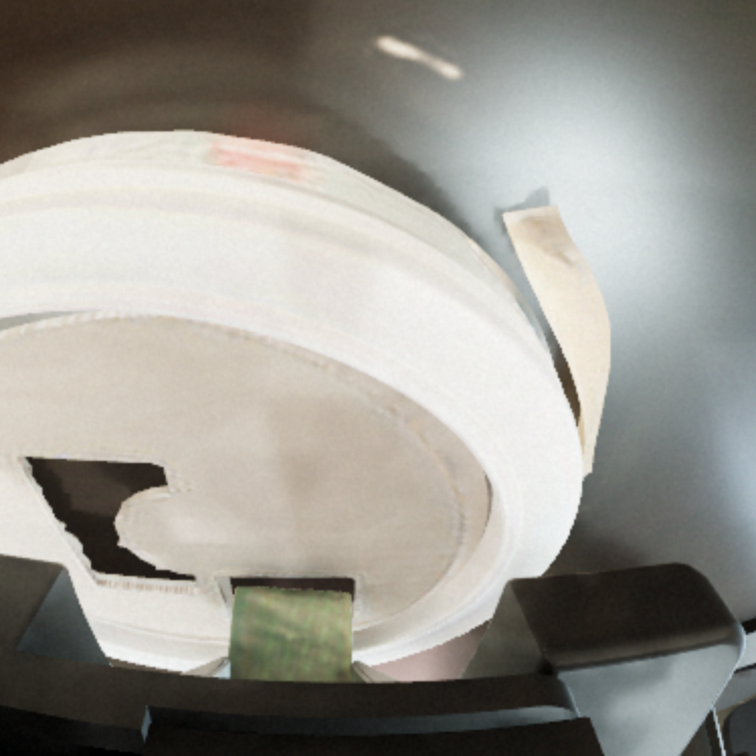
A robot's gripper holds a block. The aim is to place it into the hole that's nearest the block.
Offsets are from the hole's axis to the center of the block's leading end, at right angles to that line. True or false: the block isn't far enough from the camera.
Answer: True
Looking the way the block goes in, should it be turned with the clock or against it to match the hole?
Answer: Against it
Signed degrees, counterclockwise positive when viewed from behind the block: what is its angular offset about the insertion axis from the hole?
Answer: -7
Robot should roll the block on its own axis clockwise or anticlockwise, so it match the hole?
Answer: anticlockwise
